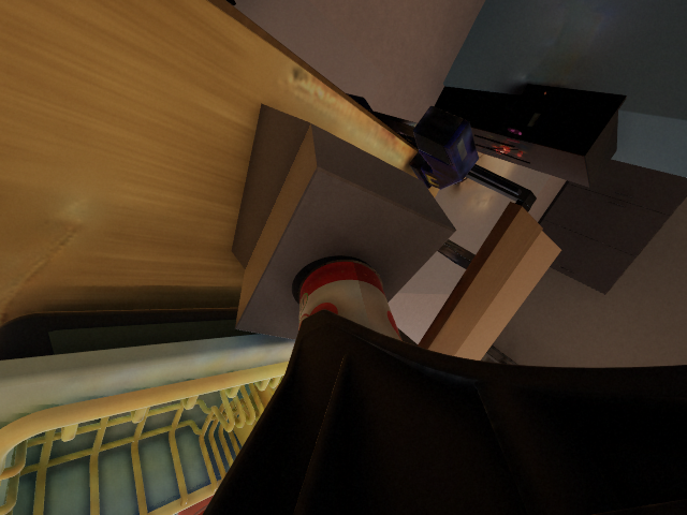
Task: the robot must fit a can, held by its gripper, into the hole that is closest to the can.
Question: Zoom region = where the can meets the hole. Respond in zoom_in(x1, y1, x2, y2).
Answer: zoom_in(260, 180, 420, 340)
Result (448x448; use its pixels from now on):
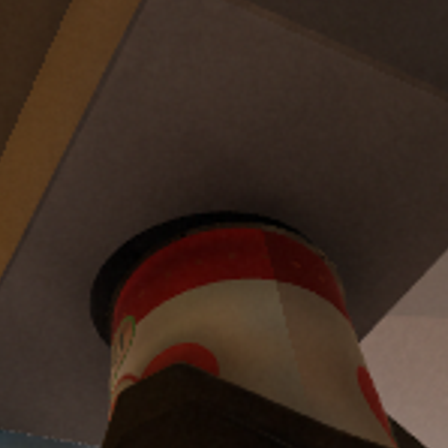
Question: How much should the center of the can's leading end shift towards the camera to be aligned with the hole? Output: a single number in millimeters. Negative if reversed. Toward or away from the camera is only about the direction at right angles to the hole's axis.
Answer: 1
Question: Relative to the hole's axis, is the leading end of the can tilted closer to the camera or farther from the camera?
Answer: farther
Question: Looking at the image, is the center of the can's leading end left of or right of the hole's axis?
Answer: right
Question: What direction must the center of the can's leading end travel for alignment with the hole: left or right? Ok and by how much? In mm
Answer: 3 mm left
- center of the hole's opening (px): (212, 301)
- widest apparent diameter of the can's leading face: 240 px
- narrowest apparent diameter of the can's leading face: 183 px
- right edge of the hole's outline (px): (330, 283)
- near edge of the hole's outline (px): (197, 213)
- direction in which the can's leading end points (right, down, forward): [-0.12, -0.54, 0.83]
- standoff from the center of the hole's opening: 5 mm
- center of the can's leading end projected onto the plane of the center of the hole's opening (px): (225, 301)
